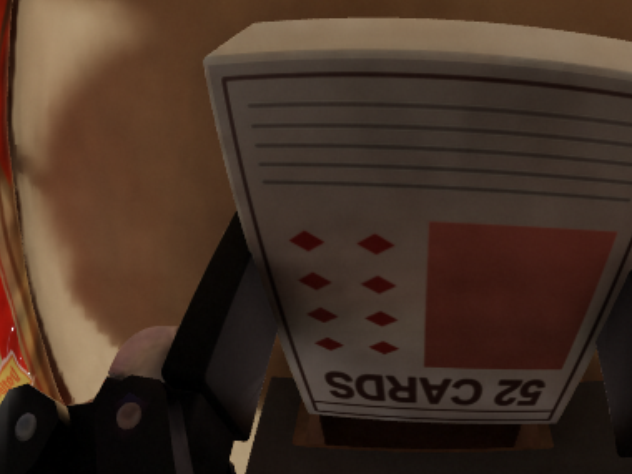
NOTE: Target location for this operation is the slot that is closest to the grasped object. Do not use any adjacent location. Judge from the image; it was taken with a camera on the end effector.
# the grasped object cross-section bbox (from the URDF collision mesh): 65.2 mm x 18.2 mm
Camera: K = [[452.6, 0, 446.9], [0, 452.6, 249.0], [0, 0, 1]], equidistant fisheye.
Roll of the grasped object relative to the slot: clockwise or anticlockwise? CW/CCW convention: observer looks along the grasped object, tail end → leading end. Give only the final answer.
Clockwise
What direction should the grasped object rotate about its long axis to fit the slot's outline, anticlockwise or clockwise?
Anticlockwise
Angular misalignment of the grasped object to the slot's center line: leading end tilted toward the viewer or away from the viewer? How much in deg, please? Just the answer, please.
9° away
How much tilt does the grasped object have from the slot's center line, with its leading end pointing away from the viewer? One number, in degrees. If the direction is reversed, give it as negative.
9
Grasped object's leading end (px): (433, 393)
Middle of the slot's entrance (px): (423, 421)
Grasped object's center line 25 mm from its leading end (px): (437, 337)
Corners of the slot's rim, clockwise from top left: (314, 391), (530, 395), (541, 445), (304, 443)
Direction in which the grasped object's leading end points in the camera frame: [-0.05, 0.74, 0.67]
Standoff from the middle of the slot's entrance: 13.1 mm
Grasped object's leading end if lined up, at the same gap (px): (425, 393)
